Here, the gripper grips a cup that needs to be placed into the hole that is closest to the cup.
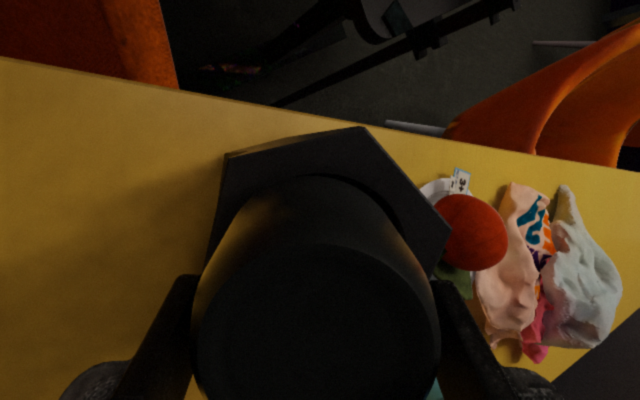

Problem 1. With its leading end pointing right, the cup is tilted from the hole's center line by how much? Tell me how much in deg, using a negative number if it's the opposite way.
-3

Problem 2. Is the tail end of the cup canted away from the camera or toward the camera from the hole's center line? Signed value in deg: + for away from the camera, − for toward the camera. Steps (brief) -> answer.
If it were straight, the cup would be seen about 27° from end-on
It's seen about 18° from end-on
Its tail end leans 27 - 18 = 9° toward the camera, so its leading end points away from the camera
=> -9
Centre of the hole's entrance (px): (321, 254)
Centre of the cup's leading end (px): (312, 262)
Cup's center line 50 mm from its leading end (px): (313, 315)
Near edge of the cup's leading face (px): (321, 173)
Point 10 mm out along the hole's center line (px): (321, 263)
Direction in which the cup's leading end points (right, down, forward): [-0.03, -0.11, 0.99]
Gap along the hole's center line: 8.8 mm
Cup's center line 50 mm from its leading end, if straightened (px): (301, 338)
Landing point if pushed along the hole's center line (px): (313, 253)
